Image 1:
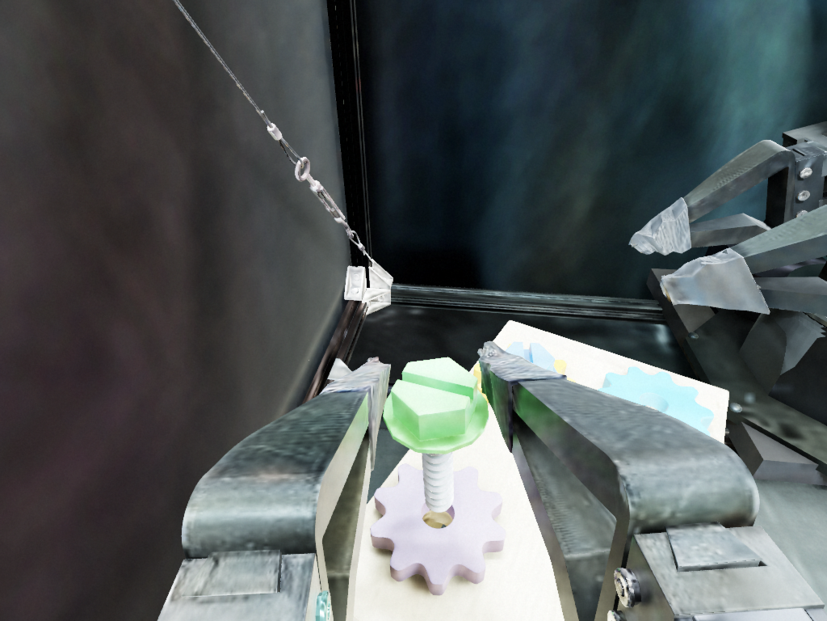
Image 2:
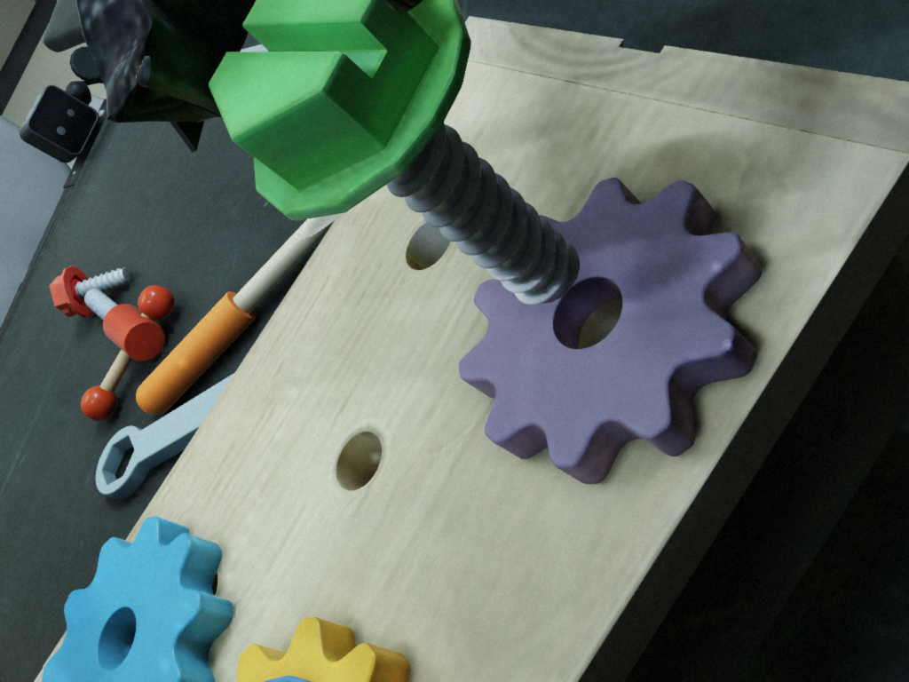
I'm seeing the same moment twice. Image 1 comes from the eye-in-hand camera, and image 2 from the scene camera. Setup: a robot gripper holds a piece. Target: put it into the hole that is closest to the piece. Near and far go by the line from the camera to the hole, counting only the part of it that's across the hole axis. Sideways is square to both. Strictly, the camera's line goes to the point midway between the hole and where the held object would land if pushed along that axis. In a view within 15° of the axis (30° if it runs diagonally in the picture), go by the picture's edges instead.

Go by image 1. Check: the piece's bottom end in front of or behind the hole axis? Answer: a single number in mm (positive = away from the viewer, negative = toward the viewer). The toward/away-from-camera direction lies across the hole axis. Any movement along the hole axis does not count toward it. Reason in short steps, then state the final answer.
Image 1: leading end at (439, 500), hole at (437, 512)
Image 2: leading end at (550, 273), hole at (586, 312)
Let g be the gap along the axis, d the offset away from image 1's camera, and s the offset to the right in image 1
s ≈ 0.4 mm
In image 1 it looks 4.2 mm out along the axis: 0.53 g + 0.85 d = 4.2
In image 2 it looks 8.4 mm out along the axis: 0.68 g - 0.46 d + 0.57 s = 8.4
Solving: g = 10.8 mm, d = -1.8 mm
=> -1.8
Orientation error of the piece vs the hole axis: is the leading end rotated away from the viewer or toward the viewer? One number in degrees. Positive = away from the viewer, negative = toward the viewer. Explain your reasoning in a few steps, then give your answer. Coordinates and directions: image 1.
If it were straight, the piece would be seen about 33° from end-on
It's seen about 34° from end-on
Its back end leans 34 - 33 = 1° away from the viewer, so its leading end points toward the viewer
=> -1
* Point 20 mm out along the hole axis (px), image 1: (438, 481)
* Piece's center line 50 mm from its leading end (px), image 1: (435, 407)
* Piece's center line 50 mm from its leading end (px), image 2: (343, 82)
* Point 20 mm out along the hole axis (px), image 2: (518, 254)
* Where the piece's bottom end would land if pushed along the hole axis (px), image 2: (586, 303)
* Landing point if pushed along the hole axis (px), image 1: (438, 516)
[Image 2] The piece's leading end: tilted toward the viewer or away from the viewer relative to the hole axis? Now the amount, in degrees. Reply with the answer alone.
Away, 2°
